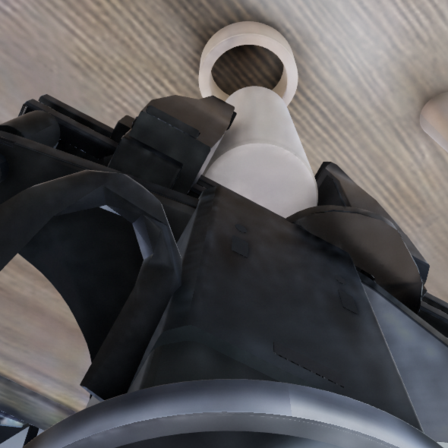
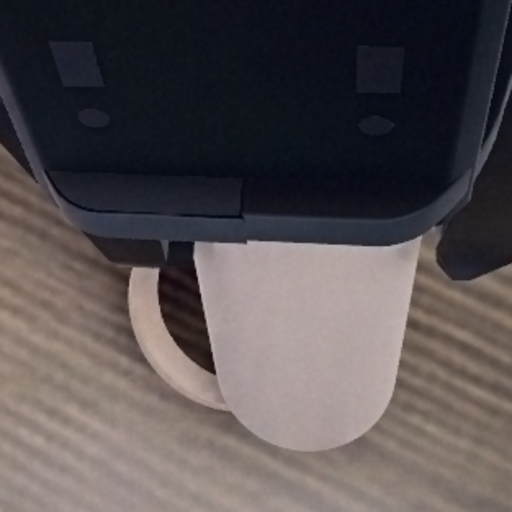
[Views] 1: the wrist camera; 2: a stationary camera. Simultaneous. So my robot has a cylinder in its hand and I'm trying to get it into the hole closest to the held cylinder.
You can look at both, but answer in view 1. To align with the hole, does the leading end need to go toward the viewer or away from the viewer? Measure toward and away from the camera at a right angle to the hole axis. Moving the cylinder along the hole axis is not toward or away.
Toward
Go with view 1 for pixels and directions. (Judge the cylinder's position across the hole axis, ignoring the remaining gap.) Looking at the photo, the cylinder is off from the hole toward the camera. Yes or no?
No
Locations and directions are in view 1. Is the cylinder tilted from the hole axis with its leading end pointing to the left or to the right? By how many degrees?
1 degree right
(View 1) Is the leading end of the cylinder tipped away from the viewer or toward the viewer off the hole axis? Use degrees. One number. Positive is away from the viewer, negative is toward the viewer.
18
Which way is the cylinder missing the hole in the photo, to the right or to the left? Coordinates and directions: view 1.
It's missing it to the right.
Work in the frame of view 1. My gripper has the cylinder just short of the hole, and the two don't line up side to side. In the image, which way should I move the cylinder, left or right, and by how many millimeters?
Left, 1.1 mm
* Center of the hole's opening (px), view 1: (248, 81)
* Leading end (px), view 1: (254, 121)
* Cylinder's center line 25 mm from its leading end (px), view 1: (255, 135)
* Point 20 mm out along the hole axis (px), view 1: (250, 105)
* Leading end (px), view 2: (304, 364)
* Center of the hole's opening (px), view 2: (249, 289)
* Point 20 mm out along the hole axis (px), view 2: (265, 274)
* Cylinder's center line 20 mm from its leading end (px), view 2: (304, 319)
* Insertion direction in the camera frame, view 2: [0.01, 0.25, 0.97]
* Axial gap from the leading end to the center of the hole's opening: 5.8 mm
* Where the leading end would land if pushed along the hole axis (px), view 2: (298, 366)
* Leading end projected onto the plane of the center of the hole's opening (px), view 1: (253, 114)
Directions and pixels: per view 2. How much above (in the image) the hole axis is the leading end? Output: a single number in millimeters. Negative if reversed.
-13.1
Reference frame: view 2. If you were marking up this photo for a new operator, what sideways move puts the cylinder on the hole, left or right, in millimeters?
Left, 7.9 mm
